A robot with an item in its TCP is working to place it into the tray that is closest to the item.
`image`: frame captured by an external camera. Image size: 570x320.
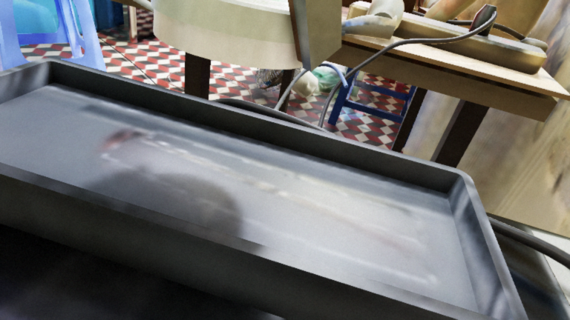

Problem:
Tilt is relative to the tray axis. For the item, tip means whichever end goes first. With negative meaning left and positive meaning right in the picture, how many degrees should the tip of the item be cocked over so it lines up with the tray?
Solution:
3°
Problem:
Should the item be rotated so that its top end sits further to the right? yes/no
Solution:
no
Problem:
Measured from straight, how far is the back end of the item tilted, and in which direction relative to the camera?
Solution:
4°, away from the camera
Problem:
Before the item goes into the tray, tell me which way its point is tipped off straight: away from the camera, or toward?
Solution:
Toward
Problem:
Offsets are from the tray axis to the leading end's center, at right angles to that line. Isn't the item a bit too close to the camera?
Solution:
No
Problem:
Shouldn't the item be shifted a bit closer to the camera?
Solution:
Yes
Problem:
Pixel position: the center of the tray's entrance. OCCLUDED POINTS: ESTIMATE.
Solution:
(211, 152)
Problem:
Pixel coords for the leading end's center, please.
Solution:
(234, 44)
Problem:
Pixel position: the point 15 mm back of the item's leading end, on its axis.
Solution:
(240, 2)
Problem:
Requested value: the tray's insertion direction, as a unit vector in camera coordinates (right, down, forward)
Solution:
[-0.18, 0.82, 0.54]
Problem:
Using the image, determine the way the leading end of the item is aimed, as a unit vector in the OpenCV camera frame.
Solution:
[-0.21, 0.85, 0.48]
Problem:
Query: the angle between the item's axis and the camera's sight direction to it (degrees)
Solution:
78 degrees
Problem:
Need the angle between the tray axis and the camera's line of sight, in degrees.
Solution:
57 degrees
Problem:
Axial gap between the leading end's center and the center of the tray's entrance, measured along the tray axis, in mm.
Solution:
47.9 mm
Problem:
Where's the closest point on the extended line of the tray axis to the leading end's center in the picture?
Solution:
(218, 45)
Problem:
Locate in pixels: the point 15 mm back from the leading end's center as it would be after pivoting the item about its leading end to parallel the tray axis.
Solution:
(238, 2)
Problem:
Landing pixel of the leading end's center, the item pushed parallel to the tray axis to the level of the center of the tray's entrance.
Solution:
(223, 148)
